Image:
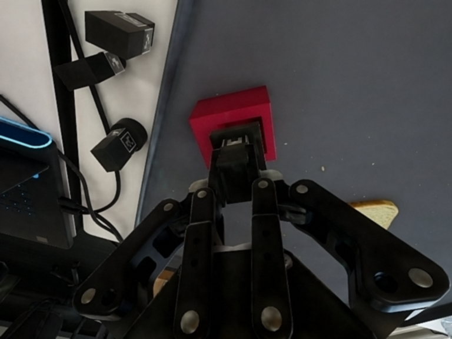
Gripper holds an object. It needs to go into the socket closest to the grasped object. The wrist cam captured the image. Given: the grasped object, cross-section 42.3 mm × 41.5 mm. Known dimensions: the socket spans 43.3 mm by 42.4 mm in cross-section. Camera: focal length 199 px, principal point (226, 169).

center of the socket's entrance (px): (243, 139)
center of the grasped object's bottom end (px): (239, 147)
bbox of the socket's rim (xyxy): [217, 115, 267, 159]
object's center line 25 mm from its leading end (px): (238, 159)
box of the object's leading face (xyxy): [211, 120, 265, 170]
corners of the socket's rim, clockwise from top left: (217, 124), (261, 115), (267, 153), (227, 159)
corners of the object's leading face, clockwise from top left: (211, 130), (258, 120), (265, 163), (222, 170)
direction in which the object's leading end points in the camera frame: [0.08, -0.49, 0.87]
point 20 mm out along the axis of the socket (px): (242, 150)
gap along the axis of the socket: 21 mm
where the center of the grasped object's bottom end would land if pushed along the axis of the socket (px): (239, 135)
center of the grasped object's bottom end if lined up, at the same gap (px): (242, 151)
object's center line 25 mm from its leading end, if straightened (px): (238, 164)
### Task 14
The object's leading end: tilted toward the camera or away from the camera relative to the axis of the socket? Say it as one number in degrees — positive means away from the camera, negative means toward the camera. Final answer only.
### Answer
10
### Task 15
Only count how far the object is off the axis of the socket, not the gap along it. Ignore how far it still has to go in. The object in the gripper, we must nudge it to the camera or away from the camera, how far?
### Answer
Away from the camera, 4 mm.
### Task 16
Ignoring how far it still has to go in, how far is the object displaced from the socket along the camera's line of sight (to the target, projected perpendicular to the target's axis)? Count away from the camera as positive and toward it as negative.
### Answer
-4 mm
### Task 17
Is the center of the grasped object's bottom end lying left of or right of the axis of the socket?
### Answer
left
